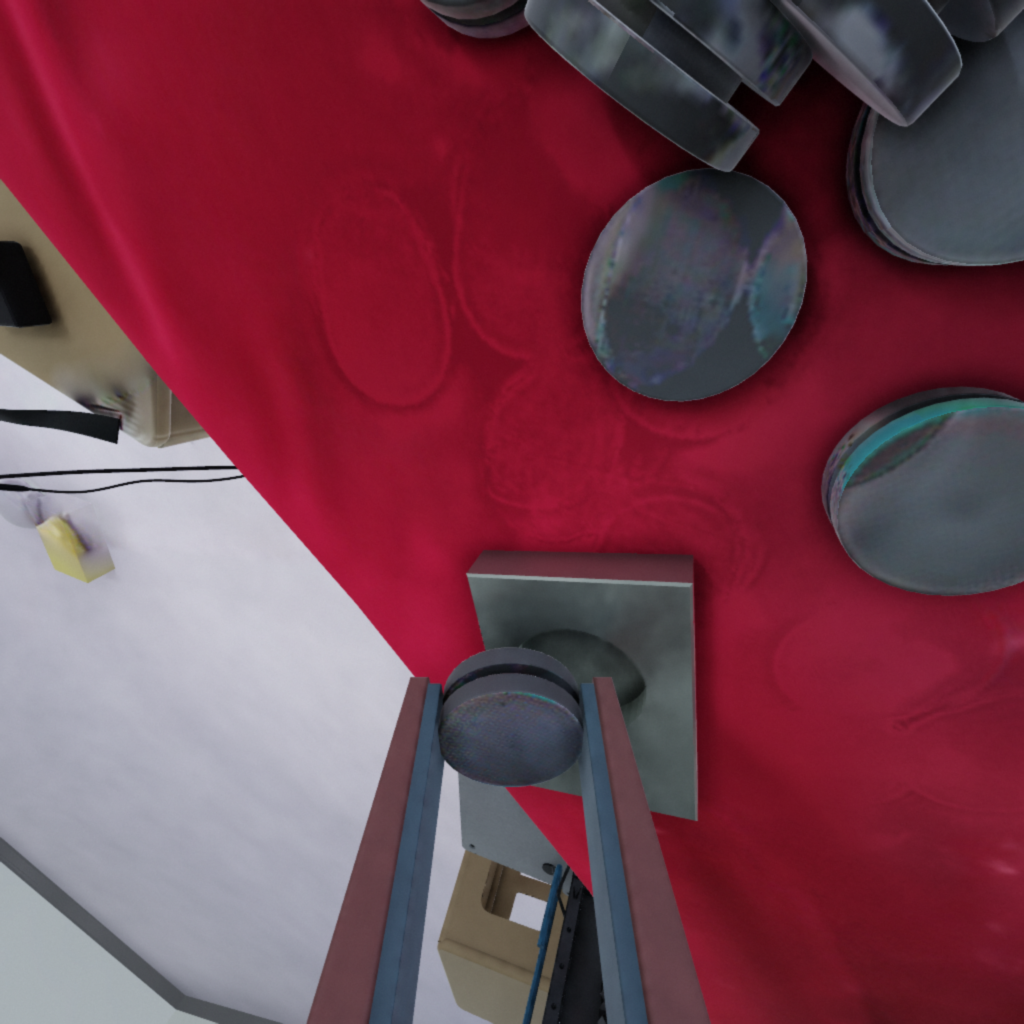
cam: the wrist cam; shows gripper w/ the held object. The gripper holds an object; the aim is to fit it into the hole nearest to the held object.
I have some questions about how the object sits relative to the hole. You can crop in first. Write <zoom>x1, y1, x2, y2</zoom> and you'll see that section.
<zoom>360, 480, 730, 850</zoom>
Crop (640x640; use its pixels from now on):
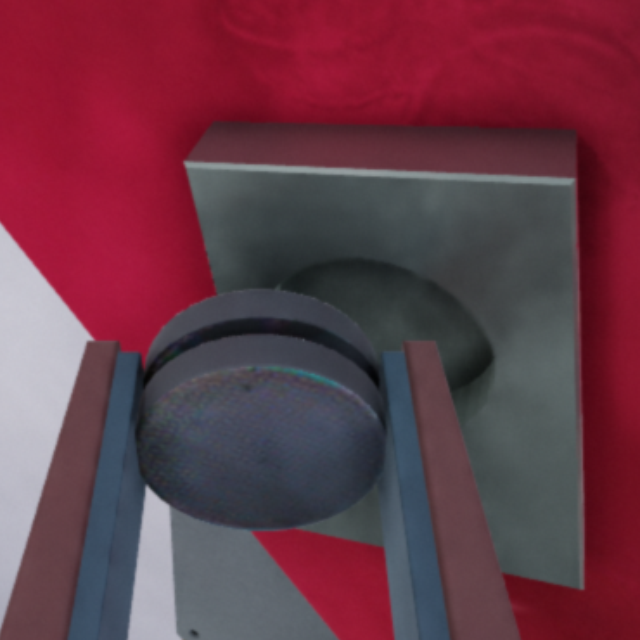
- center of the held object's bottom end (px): (261, 373)
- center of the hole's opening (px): (374, 351)
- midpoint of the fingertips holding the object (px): (261, 398)
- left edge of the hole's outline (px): (266, 305)
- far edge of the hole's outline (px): (345, 421)
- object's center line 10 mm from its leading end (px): (261, 436)
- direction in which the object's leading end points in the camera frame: [0.01, -0.48, 0.88]
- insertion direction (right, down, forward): [0.33, -0.44, 0.84]
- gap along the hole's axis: 9 mm
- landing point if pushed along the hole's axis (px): (282, 326)
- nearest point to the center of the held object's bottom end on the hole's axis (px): (360, 402)
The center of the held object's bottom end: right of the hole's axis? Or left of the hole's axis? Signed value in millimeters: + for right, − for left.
-14
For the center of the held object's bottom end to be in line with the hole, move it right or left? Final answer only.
right
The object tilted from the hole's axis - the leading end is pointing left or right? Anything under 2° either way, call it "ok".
left
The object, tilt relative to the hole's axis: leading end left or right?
left
